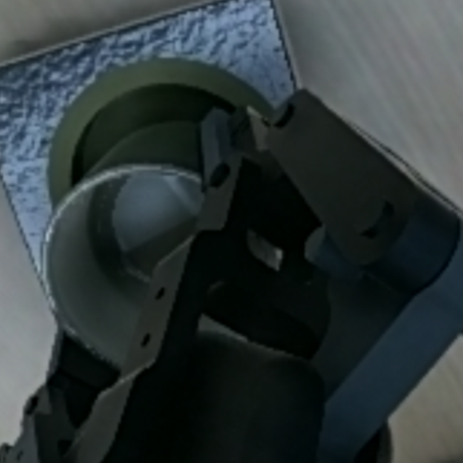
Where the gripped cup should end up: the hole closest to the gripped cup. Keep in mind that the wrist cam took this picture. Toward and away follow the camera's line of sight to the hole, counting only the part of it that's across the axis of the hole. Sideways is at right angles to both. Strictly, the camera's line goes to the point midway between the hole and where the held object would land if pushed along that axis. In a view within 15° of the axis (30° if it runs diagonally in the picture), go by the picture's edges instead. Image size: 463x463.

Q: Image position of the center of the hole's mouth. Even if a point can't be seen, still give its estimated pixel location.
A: (171, 187)

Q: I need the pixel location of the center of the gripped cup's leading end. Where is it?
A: (185, 217)

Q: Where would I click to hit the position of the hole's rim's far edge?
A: (131, 271)

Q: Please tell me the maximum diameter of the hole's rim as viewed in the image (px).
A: 211 px

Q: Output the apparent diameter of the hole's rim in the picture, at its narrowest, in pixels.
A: 195 px

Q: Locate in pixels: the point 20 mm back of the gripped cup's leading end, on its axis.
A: (171, 247)

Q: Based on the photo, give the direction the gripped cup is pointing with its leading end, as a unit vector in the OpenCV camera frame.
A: [0.18, -0.30, 0.93]

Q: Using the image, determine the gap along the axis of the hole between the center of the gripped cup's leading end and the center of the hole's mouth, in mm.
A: 2 mm

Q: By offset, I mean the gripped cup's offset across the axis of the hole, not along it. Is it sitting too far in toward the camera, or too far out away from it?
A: Too far out away from it

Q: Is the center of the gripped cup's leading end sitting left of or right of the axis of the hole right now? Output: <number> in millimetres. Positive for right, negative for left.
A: 7

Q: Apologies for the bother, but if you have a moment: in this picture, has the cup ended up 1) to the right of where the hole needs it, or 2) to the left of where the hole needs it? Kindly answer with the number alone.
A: 1
